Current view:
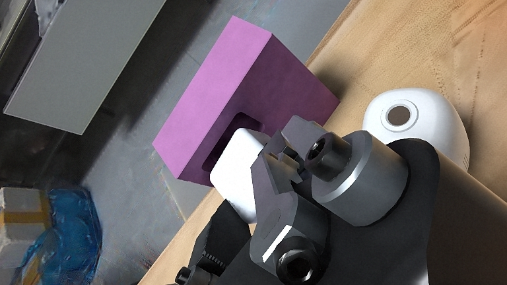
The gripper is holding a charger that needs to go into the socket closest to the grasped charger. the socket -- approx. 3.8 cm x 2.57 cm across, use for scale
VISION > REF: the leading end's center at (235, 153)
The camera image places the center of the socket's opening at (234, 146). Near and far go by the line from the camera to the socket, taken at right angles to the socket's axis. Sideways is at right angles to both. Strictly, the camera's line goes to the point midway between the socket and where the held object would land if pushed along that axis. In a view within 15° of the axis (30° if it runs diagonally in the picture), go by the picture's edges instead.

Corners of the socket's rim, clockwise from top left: (238, 110), (267, 126), (230, 178), (199, 169)
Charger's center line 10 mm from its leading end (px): (245, 164)
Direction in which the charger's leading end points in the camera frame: [-0.58, -0.56, 0.60]
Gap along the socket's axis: 4 mm
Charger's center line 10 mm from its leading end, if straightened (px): (245, 163)
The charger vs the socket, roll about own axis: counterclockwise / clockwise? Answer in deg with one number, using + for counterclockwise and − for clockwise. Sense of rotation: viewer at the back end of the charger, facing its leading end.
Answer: 7.6
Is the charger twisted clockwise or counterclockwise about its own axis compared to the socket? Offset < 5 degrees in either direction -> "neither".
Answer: Counterclockwise
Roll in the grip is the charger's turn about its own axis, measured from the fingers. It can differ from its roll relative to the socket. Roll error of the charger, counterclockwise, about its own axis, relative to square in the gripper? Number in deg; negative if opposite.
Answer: 6.8
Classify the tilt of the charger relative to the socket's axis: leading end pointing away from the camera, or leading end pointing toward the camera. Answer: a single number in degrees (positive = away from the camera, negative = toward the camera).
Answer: -3.7
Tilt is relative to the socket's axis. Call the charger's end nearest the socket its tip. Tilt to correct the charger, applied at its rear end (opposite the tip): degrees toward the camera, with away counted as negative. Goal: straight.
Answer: 3.7°
